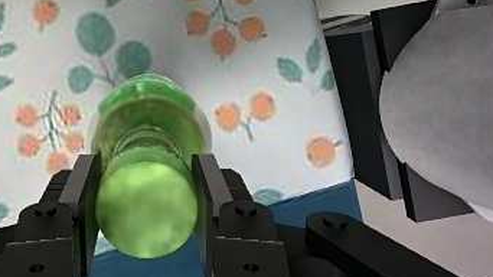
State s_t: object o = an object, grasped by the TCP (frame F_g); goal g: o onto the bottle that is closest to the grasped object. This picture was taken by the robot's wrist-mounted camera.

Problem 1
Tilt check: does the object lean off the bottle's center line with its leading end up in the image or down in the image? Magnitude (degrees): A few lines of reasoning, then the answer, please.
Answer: Leading end at (147, 188)
10 mm back along its center line: (146, 201)
If it were straight, that would be at (146, 197)
The difference has a component of 3.8 px down in the image
At about 3.32 px/mm, that's 3.8 / 3.32 = 1.1 mm
Its rear end leans asin(1.1 / 10) = 6° that way, so its leading end points up in the image
Answer: up, 6 deg
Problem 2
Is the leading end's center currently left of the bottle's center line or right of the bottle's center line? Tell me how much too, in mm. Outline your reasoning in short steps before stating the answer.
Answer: Leading end at (147, 188), bottle at (147, 170)
Gap along the axis ≈ 23.4 mm
Pushed straight on, it lands at (147, 171)
Its miss has a component of 0.2 px right
Scale that way ≈ 2.7 px/mm
Offset = 0.2 / 2.7 = 0.1 mm
Answer: right, 0.1 mm
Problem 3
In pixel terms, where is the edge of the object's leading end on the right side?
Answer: (194, 188)
